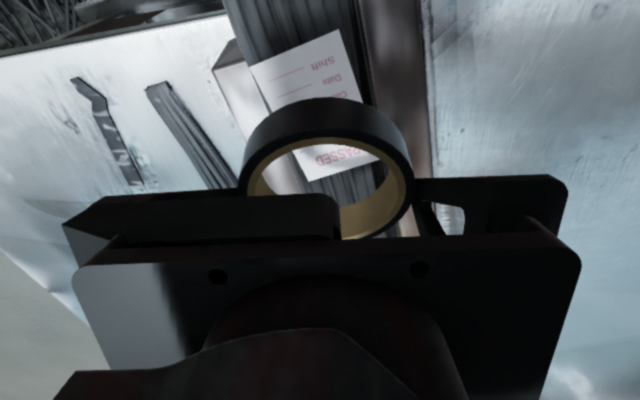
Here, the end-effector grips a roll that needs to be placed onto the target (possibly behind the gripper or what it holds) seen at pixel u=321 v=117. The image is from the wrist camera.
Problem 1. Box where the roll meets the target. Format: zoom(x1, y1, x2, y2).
zoom(180, 0, 470, 290)
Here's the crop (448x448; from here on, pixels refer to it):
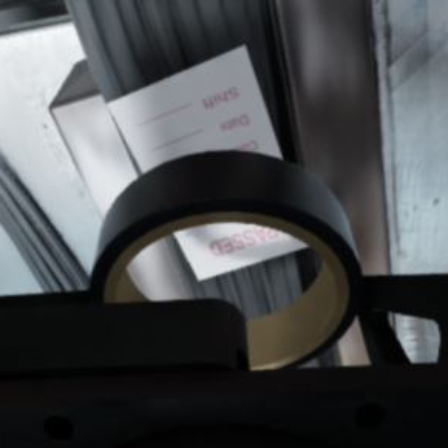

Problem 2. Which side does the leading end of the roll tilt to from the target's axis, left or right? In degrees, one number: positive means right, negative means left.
-1

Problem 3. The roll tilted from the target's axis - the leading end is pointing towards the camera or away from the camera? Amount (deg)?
Towards, 9°

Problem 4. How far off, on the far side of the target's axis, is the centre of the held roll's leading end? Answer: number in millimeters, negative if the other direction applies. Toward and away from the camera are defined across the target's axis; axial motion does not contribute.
2

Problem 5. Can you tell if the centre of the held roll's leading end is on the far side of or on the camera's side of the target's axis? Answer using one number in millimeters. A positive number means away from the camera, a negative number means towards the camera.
2
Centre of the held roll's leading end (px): (224, 259)
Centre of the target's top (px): (218, 182)
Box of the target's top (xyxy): [105, 44, 312, 282]
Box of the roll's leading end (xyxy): [99, 149, 350, 335]
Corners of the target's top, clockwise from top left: (105, 104), (245, 44), (312, 246), (198, 282)
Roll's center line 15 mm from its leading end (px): (225, 291)
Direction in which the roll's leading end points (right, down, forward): [-0.01, -0.75, 0.66]
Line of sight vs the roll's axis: 43°
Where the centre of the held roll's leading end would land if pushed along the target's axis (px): (224, 186)
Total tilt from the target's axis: 9°
